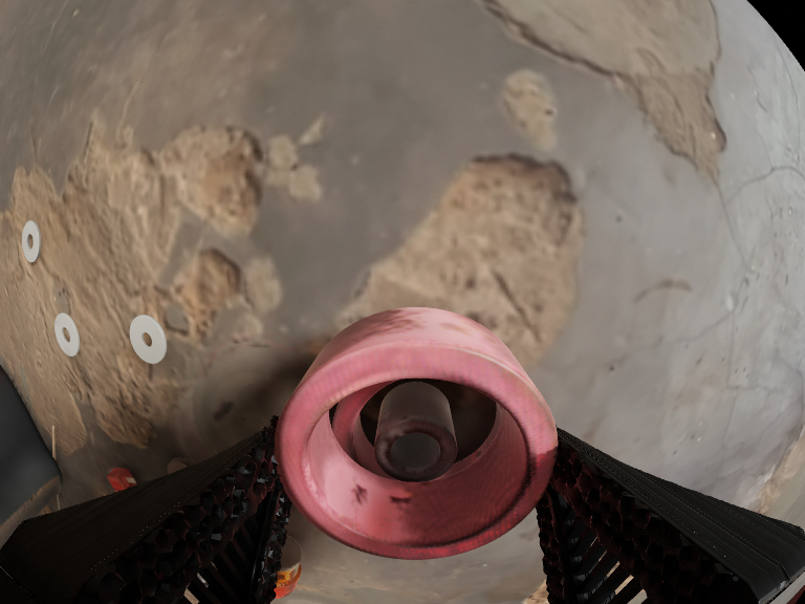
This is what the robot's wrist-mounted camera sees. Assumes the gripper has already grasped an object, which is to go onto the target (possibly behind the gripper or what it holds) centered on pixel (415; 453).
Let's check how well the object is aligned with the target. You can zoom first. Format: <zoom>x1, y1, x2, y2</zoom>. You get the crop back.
<zoom>200, 240, 560, 600</zoom>
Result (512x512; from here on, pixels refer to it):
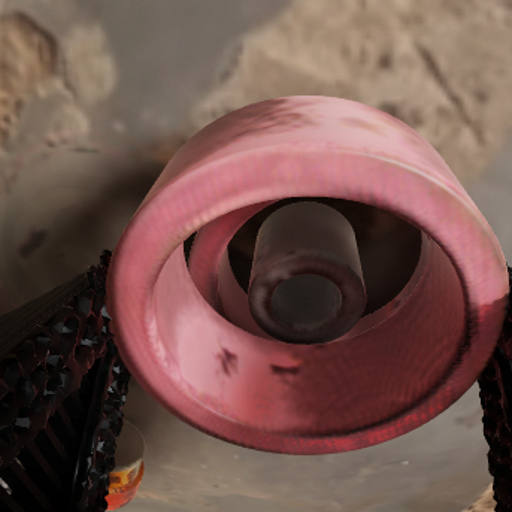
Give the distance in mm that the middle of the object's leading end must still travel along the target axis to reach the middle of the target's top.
3 mm
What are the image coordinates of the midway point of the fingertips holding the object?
(307, 287)
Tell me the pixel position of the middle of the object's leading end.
(306, 251)
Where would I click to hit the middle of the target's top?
(306, 304)
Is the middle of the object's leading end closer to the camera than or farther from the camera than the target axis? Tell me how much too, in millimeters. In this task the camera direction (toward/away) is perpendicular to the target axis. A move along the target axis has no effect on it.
16 mm closer
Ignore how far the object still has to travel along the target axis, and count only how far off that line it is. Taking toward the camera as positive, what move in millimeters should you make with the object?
-16 mm
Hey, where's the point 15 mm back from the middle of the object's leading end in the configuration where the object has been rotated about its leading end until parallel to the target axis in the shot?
(307, 292)
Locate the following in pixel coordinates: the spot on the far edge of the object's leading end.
(307, 366)
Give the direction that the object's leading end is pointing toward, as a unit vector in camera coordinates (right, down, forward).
[0.03, -0.23, 0.97]
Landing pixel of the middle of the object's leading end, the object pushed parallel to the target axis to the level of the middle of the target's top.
(306, 245)
